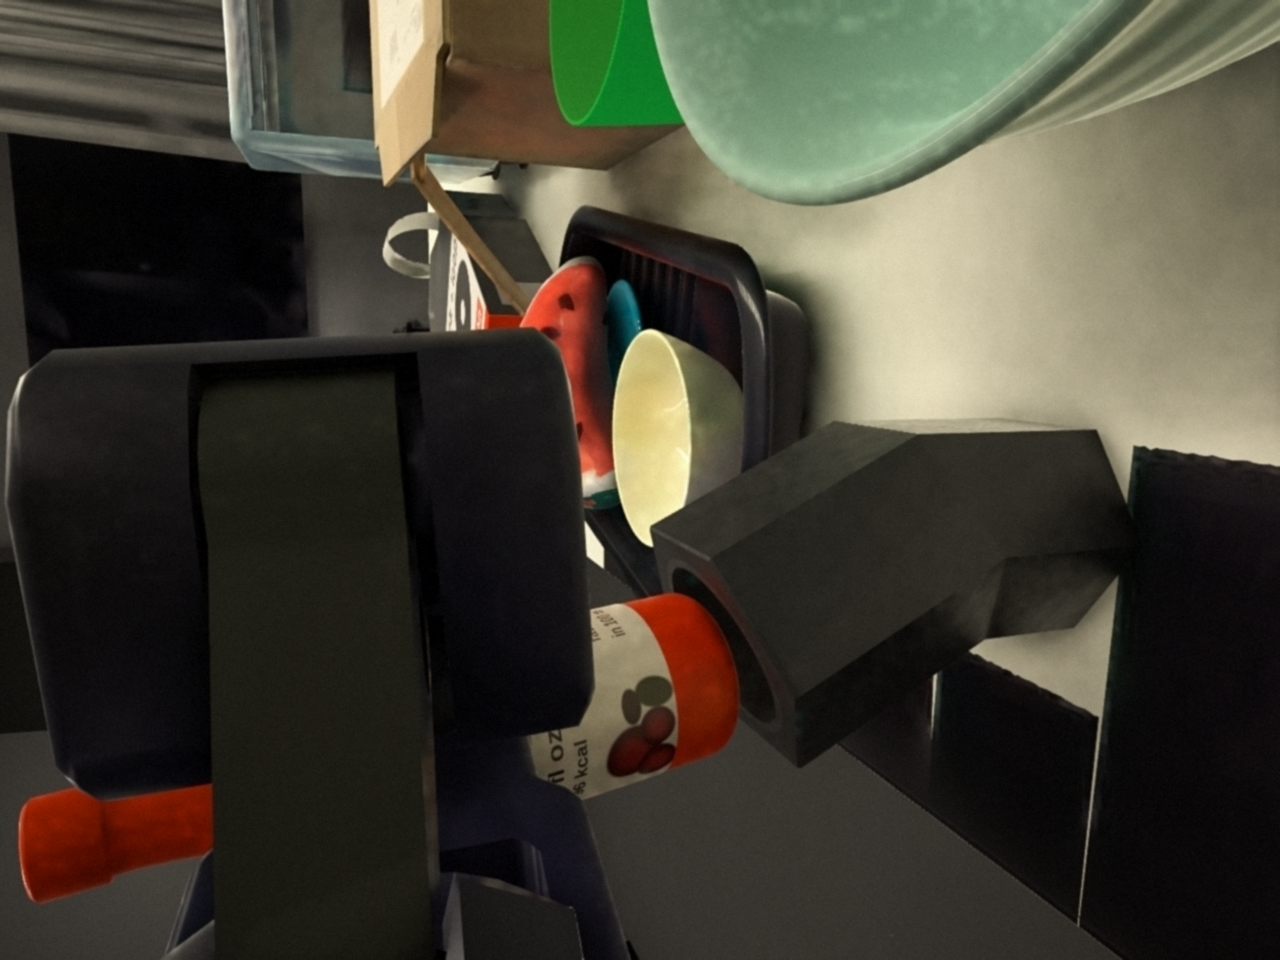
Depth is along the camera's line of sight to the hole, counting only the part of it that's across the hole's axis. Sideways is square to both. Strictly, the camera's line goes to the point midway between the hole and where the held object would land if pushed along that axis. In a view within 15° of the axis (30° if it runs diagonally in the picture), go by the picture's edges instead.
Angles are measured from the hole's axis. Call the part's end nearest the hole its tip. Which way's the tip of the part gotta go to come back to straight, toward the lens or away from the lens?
Toward
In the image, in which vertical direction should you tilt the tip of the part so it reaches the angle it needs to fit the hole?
Up
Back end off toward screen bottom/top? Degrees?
Toward screen top, 15°
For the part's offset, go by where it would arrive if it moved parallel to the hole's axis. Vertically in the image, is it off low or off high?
Low
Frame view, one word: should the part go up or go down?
up
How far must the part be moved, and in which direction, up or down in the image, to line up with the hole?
1.8 mm up
